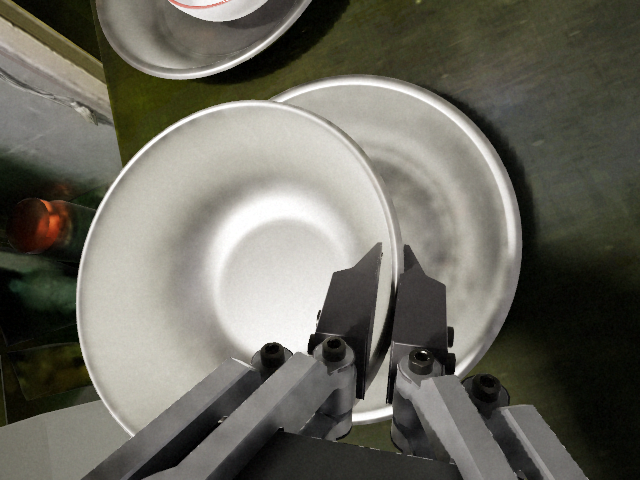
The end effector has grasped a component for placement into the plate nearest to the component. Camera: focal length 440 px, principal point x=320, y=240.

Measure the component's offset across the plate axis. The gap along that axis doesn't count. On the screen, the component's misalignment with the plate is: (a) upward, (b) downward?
(b) downward
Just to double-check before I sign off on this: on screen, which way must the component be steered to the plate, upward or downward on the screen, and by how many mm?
Upward, 26.9 mm
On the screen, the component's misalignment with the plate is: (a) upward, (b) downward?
(b) downward
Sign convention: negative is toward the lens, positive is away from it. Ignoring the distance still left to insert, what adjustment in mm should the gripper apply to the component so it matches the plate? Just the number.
-10.1
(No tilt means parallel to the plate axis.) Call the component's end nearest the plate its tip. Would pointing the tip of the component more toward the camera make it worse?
Yes
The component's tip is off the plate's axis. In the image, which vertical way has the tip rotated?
Down
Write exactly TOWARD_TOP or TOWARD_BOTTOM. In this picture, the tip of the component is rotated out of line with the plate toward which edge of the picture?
TOWARD_BOTTOM
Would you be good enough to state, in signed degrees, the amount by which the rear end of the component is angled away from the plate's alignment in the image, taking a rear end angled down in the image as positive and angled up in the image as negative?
-2°
